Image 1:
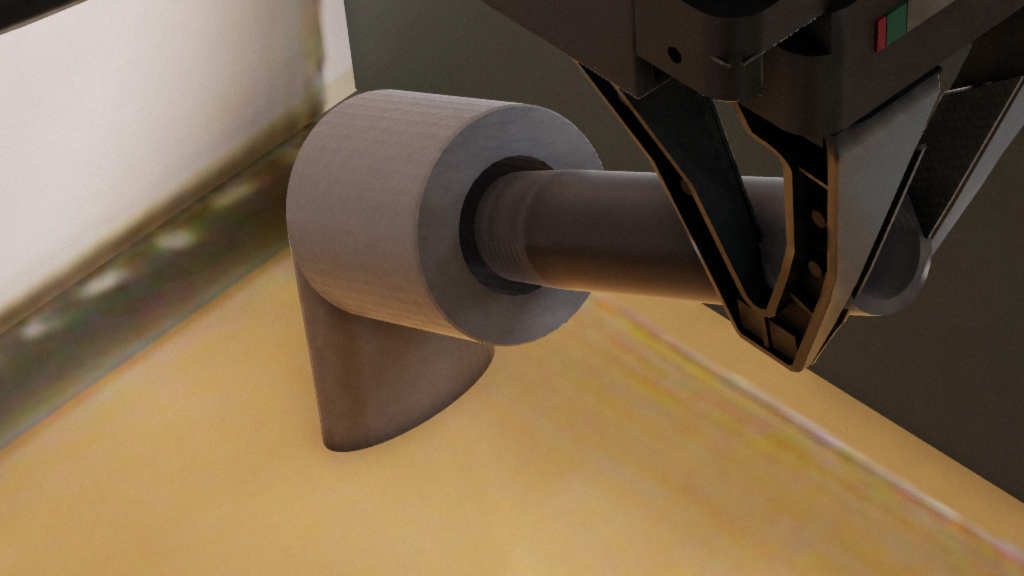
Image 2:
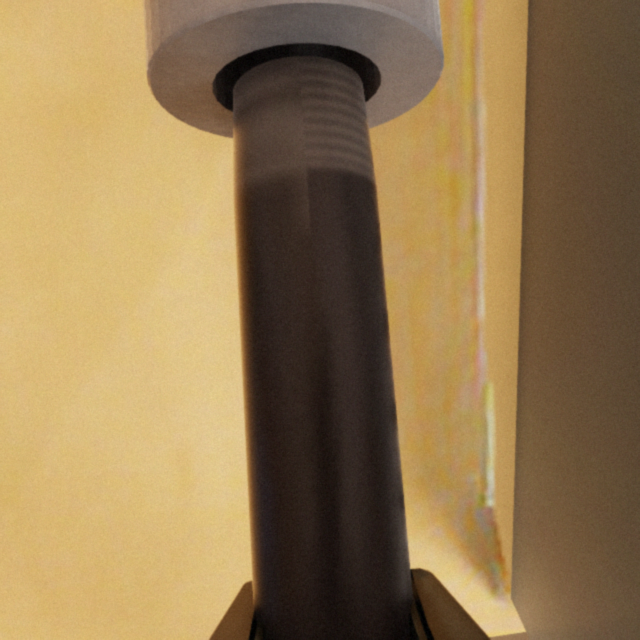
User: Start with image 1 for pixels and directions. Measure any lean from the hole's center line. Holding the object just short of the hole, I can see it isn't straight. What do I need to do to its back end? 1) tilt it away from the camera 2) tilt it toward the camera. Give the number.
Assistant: 1
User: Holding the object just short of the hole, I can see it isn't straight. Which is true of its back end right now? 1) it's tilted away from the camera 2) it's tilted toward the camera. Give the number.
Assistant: 2
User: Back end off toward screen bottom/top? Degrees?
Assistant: Toward screen top, 3.1°
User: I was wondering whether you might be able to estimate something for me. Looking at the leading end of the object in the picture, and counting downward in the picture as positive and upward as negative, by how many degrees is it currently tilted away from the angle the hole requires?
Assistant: +3.1°
